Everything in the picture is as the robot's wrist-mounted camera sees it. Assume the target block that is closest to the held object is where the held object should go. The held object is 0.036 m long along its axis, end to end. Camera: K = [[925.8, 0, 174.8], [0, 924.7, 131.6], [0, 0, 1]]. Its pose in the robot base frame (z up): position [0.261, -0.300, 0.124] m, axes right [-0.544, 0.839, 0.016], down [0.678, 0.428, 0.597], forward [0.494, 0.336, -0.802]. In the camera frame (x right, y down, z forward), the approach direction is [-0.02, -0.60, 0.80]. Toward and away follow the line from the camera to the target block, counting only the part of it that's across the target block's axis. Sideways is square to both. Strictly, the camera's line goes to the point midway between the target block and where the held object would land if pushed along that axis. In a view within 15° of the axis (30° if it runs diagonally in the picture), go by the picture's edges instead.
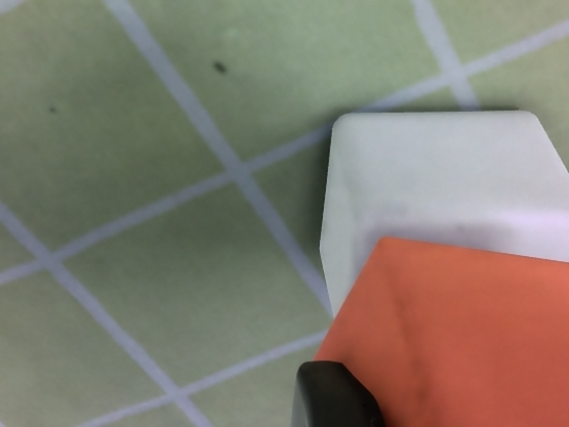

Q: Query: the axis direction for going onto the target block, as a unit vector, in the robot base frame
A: [0.00, 0.00, -1.00]
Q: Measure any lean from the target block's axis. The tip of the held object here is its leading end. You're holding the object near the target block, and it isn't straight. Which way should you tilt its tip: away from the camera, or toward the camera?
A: away
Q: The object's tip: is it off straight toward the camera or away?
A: Toward, by 4.5°.
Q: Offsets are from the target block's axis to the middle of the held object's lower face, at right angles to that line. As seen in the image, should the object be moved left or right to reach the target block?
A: Right
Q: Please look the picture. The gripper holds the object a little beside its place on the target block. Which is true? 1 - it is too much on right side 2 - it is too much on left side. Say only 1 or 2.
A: 2
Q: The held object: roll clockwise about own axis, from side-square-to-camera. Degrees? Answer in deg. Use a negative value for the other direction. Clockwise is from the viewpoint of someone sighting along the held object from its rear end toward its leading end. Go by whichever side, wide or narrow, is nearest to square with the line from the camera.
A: +34.2
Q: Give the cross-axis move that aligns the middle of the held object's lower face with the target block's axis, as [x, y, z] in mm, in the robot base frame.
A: [2.1, 8.4, 0.0]
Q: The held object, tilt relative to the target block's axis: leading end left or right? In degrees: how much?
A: 1.1° right
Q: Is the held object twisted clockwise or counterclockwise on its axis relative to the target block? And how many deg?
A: 13.5° clockwise
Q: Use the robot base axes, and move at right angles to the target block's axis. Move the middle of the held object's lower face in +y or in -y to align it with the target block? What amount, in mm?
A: 8 mm +y
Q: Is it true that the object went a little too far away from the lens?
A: No
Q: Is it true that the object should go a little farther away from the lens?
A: Yes
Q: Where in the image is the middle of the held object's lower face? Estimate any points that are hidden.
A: (452, 335)
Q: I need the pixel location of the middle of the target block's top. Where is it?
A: (462, 297)
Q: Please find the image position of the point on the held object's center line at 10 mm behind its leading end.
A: (472, 399)
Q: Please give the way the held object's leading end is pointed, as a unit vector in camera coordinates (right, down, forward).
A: [-0.03, -0.66, 0.75]
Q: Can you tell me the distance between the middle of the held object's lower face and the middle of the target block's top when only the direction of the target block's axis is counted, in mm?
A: 13
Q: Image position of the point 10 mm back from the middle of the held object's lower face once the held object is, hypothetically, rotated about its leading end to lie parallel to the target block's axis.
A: (473, 395)
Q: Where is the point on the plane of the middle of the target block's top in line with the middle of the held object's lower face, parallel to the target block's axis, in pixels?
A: (430, 267)
